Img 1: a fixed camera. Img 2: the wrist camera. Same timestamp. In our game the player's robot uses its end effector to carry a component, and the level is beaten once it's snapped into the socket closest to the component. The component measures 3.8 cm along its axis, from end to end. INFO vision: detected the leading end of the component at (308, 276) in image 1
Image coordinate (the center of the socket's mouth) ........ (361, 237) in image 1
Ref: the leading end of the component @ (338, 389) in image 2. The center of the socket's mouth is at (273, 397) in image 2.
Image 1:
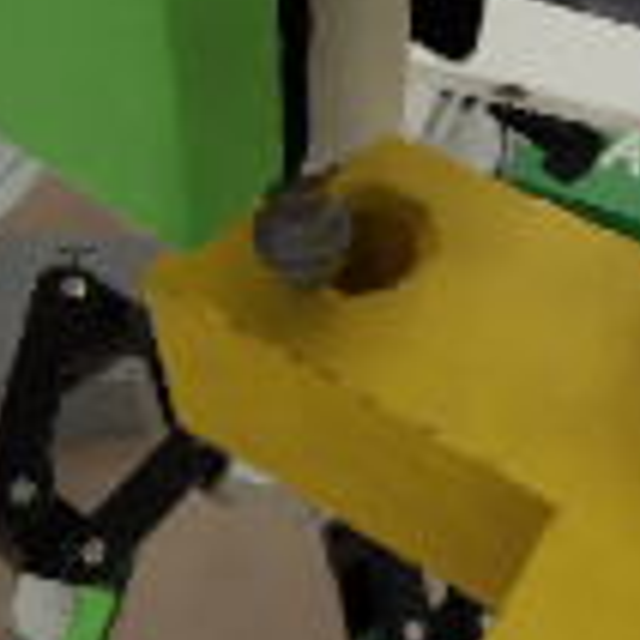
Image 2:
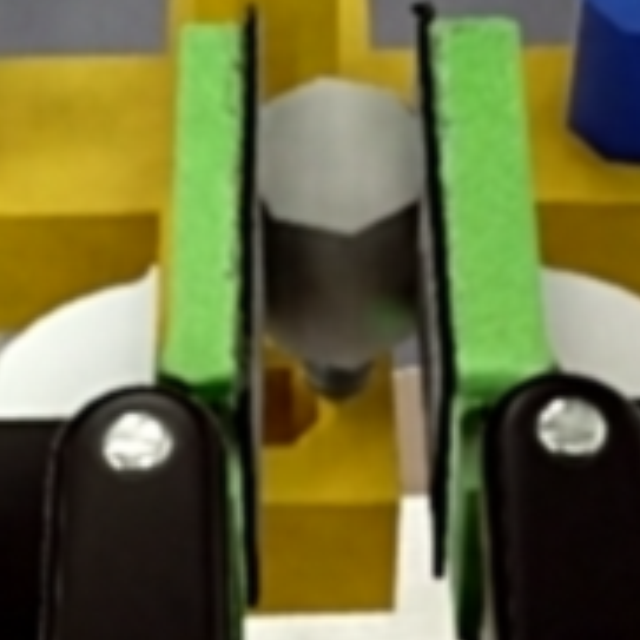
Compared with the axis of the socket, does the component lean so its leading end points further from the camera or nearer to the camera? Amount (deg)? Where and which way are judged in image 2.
Further, 4°
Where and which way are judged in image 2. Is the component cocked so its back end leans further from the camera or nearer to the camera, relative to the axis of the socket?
Nearer
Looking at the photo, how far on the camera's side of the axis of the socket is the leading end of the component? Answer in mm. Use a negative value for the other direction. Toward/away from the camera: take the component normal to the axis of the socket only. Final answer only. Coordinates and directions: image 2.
0.2
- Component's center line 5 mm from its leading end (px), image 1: (301, 229)
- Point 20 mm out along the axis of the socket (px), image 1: (356, 37)
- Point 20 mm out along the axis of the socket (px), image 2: (270, 269)
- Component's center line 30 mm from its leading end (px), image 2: (336, 207)
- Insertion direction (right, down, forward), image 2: [-0.01, 0.75, 0.66]
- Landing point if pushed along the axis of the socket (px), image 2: (337, 397)
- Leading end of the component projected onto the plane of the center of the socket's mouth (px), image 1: (309, 288)
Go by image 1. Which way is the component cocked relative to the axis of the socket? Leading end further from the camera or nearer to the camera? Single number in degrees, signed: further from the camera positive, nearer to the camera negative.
-3
